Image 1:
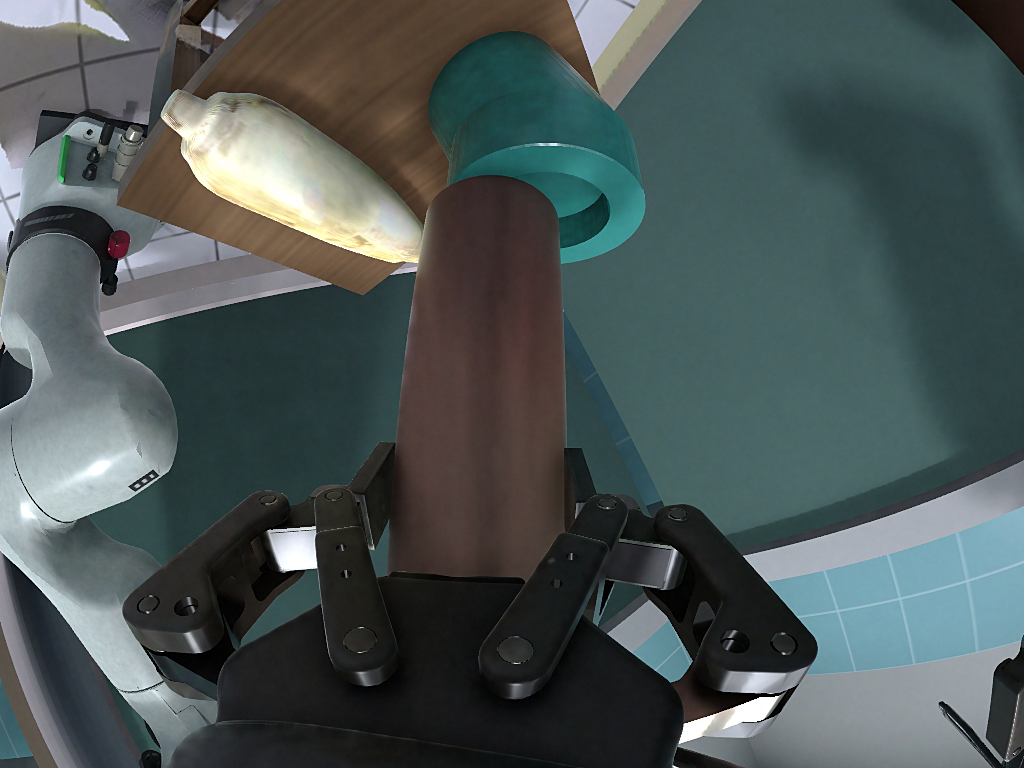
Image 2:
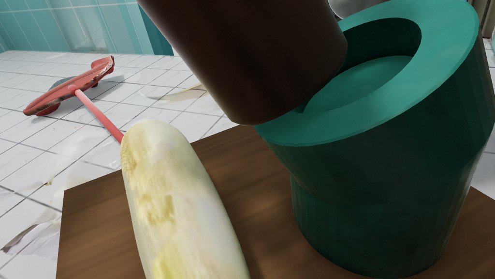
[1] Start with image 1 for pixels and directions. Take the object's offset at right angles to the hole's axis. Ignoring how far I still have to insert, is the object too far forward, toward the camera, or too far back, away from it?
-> It's too far forward.
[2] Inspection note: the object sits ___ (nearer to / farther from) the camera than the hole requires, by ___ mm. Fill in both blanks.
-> Nearer to, 2 mm
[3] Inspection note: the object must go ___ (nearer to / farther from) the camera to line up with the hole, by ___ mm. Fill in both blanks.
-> Farther from, 2 mm
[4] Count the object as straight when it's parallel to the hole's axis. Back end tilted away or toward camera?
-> toward
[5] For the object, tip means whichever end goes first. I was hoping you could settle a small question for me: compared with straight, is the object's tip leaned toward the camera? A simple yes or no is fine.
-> No
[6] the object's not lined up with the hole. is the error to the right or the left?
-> to the left
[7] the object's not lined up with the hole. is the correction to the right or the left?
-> to the right
